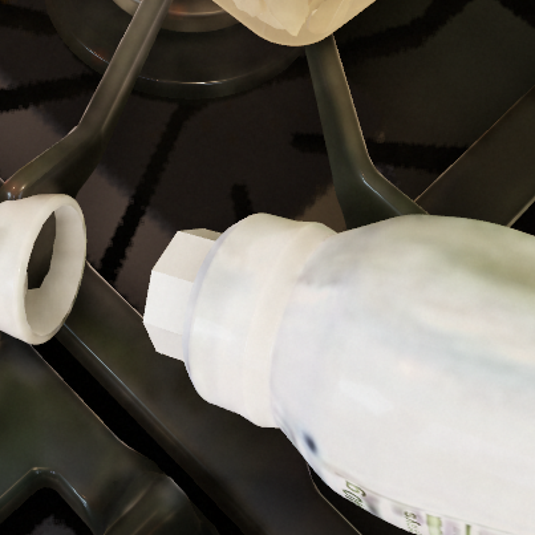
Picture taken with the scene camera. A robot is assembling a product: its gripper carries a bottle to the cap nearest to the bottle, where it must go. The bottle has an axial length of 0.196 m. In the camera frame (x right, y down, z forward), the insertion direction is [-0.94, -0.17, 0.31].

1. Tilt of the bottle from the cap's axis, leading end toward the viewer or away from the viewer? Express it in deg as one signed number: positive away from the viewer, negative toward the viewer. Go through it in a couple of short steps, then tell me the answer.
If it were straight, the bottle would be seen about 74° from end-on
It's seen about 62° from end-on
Its rear end leans 74 - 62 = 12° toward the viewer, so its leading end points away from the viewer
Answer: 12
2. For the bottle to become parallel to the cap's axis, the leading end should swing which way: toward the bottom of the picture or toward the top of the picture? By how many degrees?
Down, 5°
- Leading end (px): (179, 289)
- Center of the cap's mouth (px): (55, 270)
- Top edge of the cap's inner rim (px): (70, 205)
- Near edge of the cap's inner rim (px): (27, 264)
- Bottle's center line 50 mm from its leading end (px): (425, 365)
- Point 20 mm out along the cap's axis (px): (144, 289)
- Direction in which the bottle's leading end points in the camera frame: [-0.84, -0.22, 0.50]
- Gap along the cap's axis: 27.2 mm
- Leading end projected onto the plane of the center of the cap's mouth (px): (57, 263)
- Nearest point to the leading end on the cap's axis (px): (178, 296)
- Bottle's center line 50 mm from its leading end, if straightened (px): (437, 343)
